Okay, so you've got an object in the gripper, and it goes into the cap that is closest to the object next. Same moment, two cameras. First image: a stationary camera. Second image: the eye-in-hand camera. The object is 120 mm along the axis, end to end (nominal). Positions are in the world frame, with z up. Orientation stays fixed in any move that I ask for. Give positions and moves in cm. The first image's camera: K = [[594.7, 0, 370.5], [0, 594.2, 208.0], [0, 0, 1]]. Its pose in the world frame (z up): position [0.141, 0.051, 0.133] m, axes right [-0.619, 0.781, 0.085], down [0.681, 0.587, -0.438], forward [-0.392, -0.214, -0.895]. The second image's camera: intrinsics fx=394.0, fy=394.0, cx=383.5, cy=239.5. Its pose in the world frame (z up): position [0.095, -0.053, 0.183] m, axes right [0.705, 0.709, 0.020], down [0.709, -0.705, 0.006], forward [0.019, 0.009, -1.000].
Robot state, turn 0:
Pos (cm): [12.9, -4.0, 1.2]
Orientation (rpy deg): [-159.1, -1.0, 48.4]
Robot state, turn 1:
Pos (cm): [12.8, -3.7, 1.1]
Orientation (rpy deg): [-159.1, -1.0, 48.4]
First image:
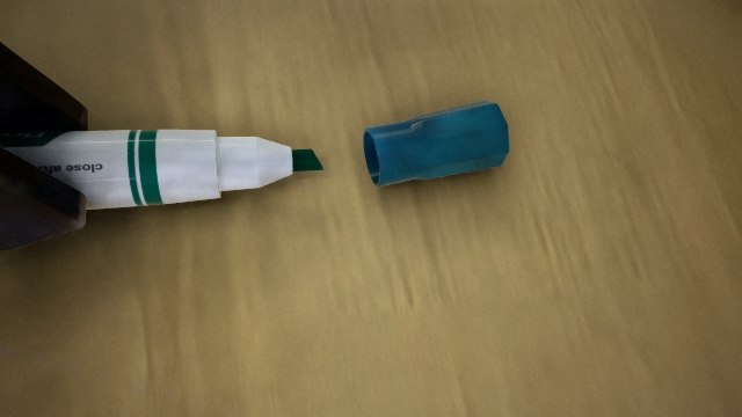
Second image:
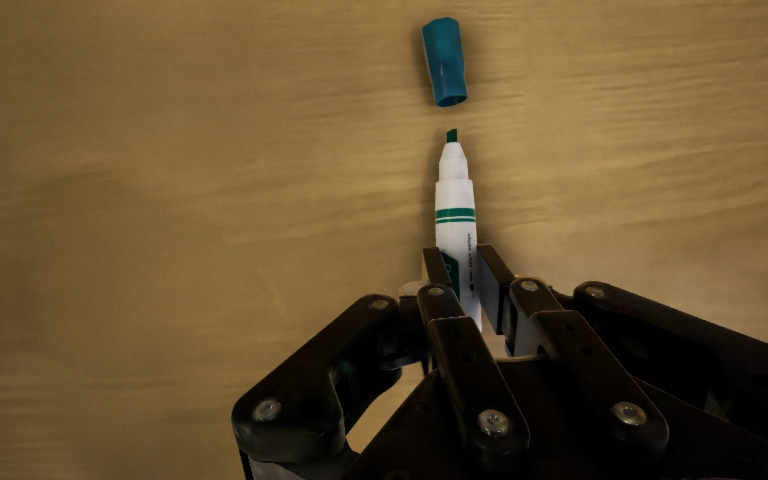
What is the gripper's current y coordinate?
-3.7 cm
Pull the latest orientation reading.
[-159.1, -1.0, 48.4]
